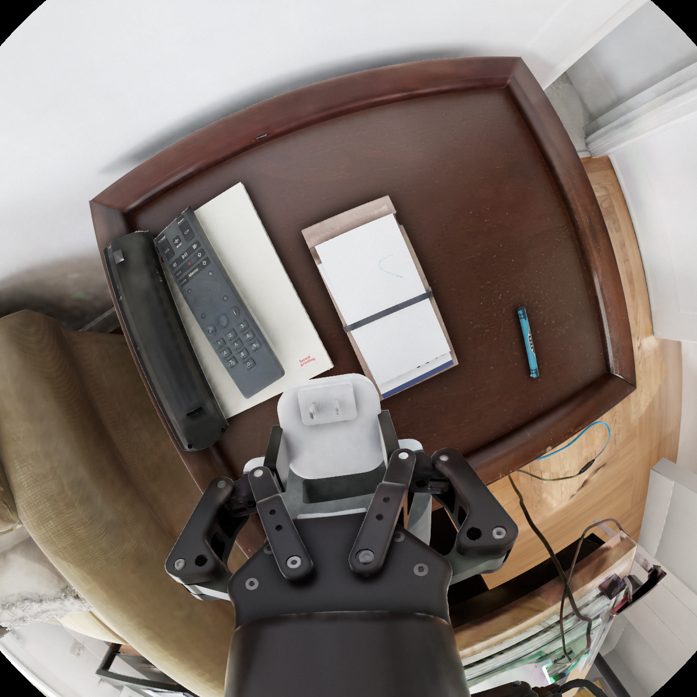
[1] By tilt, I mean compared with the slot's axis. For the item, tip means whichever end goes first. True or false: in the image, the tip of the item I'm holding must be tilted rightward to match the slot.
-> True
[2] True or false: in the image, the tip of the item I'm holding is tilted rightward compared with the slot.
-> False
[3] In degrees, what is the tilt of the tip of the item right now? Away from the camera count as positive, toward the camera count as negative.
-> -13.7°
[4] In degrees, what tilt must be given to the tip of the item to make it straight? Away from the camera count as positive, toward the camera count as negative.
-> +13.7°
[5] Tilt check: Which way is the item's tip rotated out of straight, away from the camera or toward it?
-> The tip is rotated 13.7° toward the camera.
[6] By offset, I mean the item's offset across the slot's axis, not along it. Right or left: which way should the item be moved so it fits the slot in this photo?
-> right
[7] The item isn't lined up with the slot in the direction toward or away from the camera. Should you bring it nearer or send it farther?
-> Nearer
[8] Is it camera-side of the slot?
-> No.
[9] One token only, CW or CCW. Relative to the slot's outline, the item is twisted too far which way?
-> CW
